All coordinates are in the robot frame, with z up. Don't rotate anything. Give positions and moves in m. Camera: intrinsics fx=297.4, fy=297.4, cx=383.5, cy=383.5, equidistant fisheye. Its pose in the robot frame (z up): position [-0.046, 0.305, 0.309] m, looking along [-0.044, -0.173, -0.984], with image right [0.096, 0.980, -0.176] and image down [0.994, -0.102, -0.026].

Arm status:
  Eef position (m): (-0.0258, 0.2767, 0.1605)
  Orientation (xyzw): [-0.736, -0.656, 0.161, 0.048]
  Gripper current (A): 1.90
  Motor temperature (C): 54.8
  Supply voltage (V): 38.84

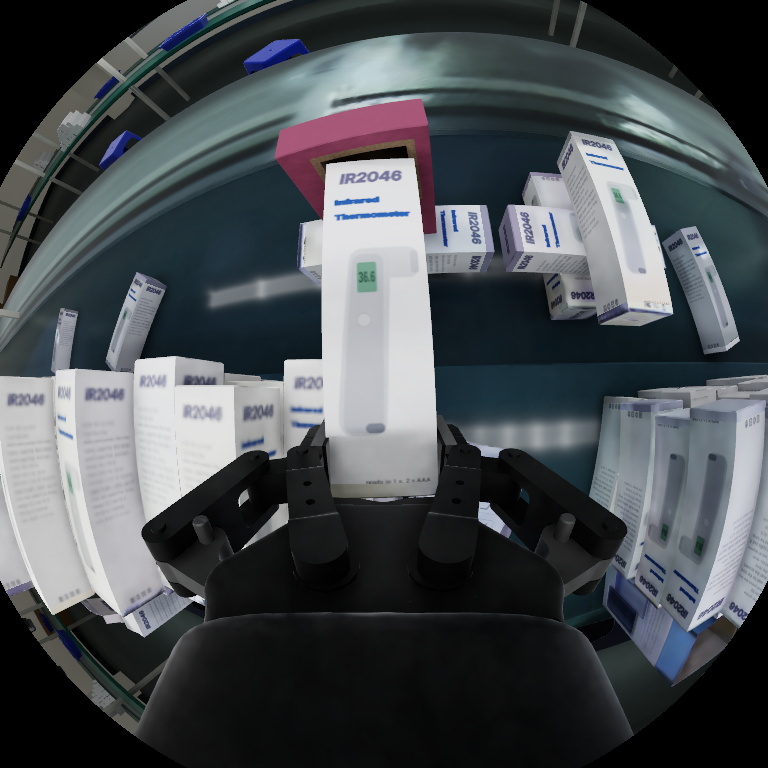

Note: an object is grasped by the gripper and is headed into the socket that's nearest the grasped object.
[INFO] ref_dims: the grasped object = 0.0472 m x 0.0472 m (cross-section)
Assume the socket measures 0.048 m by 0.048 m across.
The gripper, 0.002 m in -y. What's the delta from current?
(0.0000, -0.0020, 0.0000)

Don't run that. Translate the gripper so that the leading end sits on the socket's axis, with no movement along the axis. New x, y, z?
(-0.0258, 0.2768, 0.1624)
